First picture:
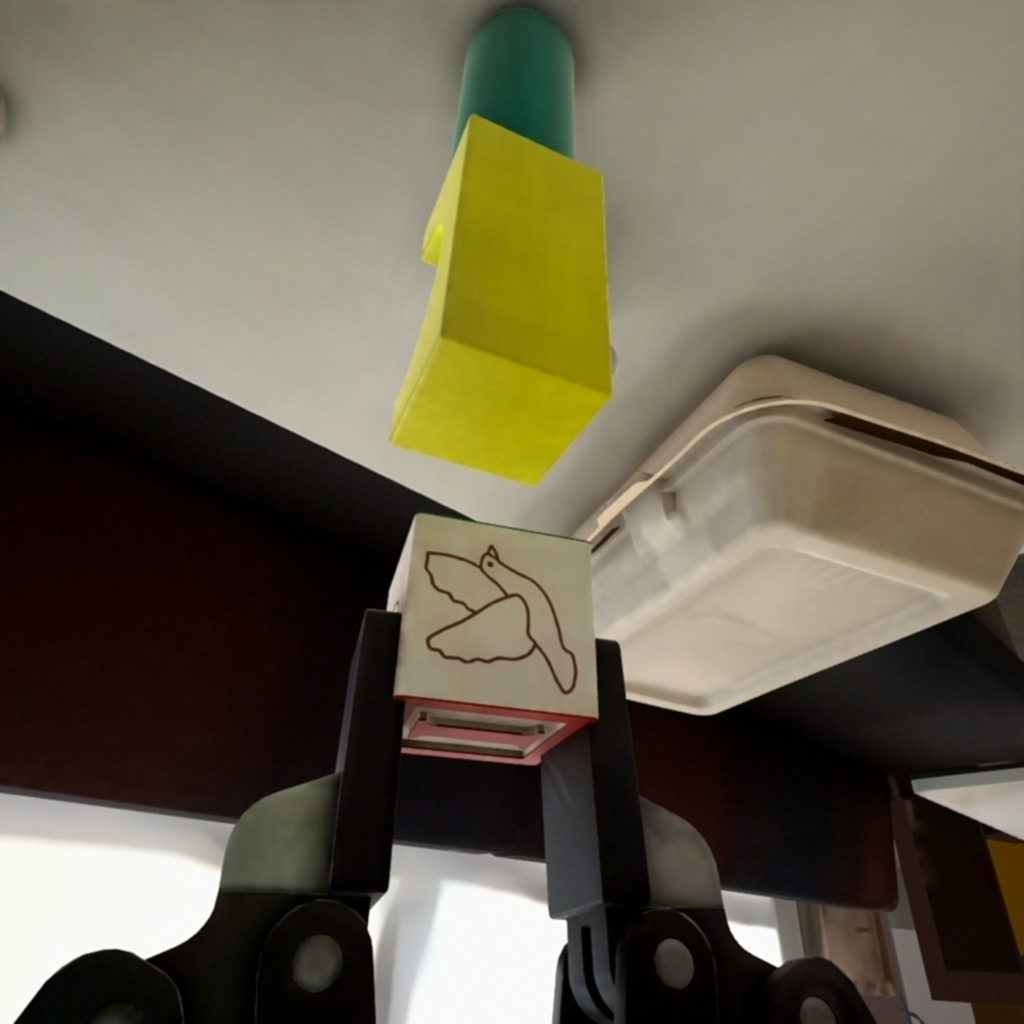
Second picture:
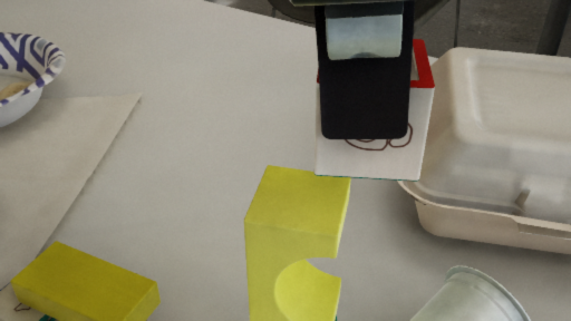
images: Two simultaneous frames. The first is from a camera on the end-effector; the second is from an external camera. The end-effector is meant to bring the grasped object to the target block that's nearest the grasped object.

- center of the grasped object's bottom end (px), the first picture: [483, 567]
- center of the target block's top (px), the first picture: [494, 422]
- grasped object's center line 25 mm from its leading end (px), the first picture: [476, 705]
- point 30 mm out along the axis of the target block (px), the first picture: [484, 583]
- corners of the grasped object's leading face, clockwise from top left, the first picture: [416, 510], [592, 541], [536, 612], [389, 590]
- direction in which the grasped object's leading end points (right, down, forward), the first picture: [0.02, -0.84, 0.54]
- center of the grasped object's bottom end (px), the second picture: [365, 149]
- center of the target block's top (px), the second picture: [299, 196]
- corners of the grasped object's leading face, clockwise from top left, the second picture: [319, 121], [411, 125], [419, 181], [313, 175]
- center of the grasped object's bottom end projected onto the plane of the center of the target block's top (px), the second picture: [360, 192]
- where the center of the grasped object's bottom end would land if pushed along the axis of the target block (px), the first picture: [489, 487]

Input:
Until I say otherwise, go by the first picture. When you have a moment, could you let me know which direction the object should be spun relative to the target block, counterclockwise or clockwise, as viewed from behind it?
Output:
Clockwise

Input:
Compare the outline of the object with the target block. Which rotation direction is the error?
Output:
Counterclockwise

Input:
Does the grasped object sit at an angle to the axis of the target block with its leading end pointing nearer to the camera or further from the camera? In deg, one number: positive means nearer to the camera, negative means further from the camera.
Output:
-1

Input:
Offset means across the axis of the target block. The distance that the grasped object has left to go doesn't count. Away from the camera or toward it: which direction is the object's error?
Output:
Away from the camera.

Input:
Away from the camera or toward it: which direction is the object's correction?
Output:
Toward the camera.

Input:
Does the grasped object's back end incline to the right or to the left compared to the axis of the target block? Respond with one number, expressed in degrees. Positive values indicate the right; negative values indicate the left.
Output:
1

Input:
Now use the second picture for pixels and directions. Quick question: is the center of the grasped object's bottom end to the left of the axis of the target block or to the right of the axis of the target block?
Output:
right

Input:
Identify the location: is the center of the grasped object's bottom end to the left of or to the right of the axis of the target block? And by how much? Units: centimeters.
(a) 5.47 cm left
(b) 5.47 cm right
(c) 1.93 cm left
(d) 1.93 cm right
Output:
d
